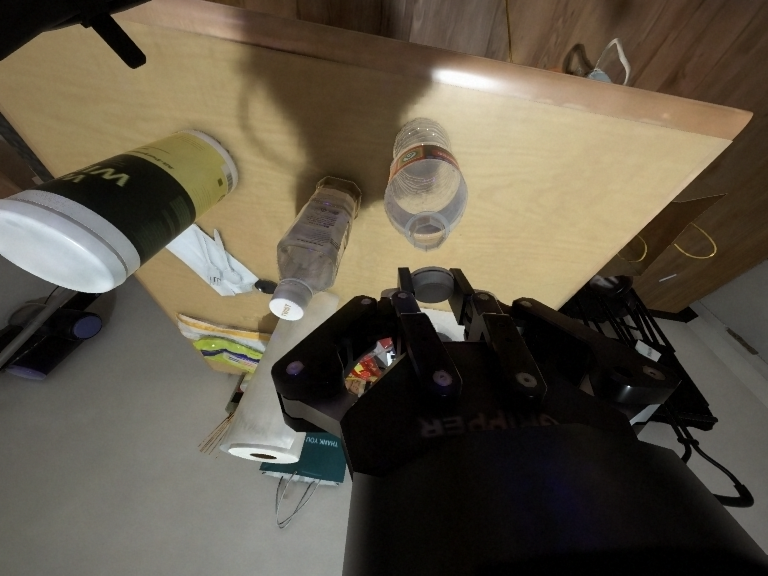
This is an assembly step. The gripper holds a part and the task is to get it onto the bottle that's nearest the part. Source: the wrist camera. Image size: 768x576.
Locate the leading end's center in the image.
(430, 279)

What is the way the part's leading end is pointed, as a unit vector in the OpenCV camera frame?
[0.02, -0.81, 0.59]

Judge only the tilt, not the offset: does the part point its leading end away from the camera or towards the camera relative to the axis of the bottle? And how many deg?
Towards, 9 degrees

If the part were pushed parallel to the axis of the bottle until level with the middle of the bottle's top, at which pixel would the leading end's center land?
(428, 256)

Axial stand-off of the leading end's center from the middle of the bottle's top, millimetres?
24.3 mm

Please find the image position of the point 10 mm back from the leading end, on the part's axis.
(431, 291)

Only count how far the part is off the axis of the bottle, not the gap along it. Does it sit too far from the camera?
Yes.

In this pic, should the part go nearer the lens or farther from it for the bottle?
Nearer

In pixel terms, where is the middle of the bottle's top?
(428, 238)

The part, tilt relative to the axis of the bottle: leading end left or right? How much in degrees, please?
Left, 2 degrees
